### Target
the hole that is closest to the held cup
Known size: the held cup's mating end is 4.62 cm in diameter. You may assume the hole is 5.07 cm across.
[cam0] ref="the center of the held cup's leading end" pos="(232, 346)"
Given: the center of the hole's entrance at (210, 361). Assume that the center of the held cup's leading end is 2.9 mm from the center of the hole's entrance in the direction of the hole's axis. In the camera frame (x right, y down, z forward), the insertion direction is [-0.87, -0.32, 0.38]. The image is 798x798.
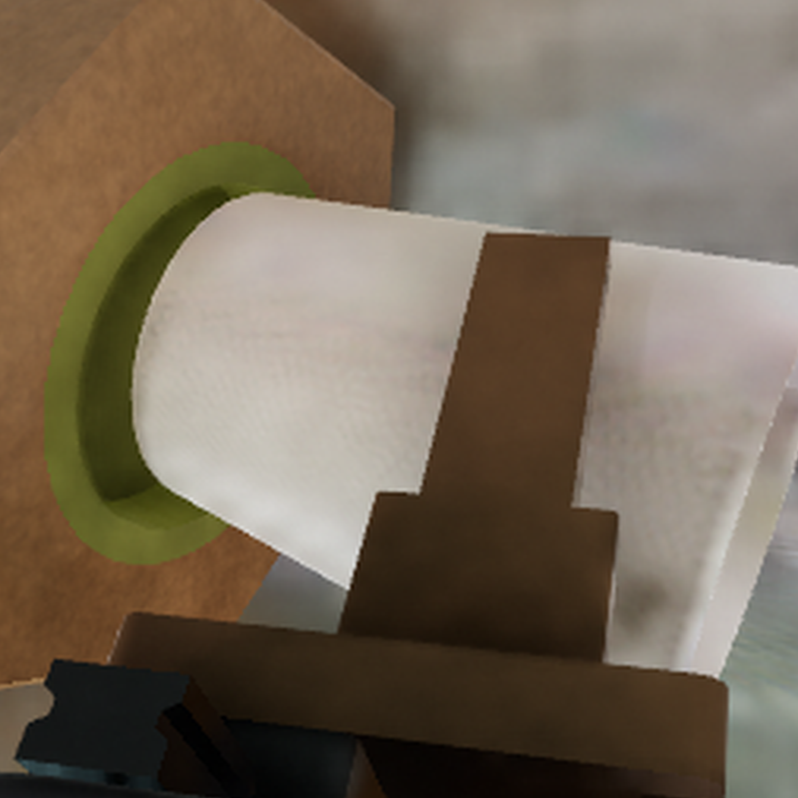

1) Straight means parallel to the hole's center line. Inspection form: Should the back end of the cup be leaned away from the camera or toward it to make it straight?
The back end should be leaned 3° toward the camera.
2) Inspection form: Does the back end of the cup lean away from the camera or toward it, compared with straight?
The back end leans 3° away from the camera.
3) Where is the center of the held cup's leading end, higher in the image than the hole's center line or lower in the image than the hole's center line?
higher
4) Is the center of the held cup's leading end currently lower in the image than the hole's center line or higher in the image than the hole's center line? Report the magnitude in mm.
higher, 3 mm
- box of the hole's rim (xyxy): [77, 183, 314, 529]
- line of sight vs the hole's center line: 55 deg
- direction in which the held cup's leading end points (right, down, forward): [-0.89, -0.31, 0.33]
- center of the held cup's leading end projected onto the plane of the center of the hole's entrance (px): (216, 340)
